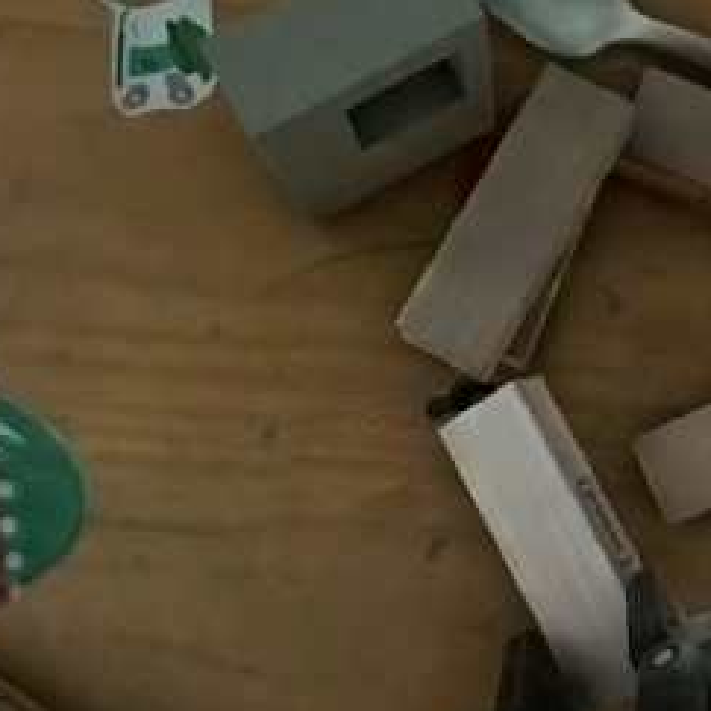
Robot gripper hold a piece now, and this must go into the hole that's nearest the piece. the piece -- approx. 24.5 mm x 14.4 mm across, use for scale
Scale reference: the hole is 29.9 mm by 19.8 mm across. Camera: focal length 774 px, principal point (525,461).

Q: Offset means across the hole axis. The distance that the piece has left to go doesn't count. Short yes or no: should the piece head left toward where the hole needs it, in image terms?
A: No
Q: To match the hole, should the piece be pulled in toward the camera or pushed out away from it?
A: Pulled in
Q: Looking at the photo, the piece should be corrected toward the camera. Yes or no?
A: Yes
